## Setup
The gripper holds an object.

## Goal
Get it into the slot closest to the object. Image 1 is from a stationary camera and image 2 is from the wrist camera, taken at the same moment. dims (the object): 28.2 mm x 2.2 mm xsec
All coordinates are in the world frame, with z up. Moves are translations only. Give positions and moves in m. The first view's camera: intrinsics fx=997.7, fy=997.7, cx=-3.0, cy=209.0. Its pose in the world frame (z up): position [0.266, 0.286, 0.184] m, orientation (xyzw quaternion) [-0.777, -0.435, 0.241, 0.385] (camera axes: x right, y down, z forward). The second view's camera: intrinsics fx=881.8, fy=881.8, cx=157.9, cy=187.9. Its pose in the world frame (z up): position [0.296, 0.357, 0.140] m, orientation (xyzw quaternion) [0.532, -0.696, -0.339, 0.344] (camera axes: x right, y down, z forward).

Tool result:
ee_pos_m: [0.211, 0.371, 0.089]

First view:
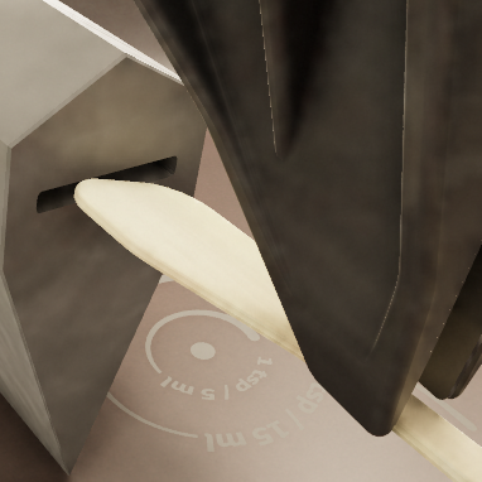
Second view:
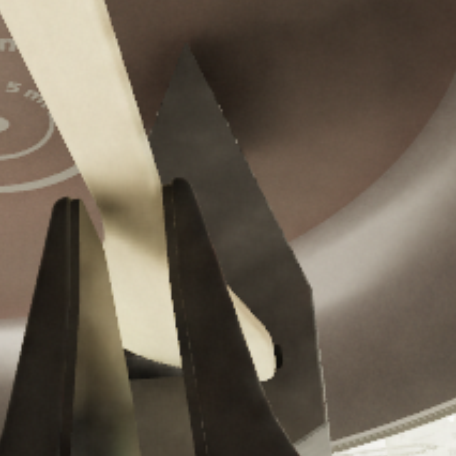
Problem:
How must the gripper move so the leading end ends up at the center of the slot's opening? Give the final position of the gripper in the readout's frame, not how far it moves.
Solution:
[0.207, 0.371, 0.087]
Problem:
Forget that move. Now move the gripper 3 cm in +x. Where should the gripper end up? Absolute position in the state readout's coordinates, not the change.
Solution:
[0.241, 0.371, 0.089]
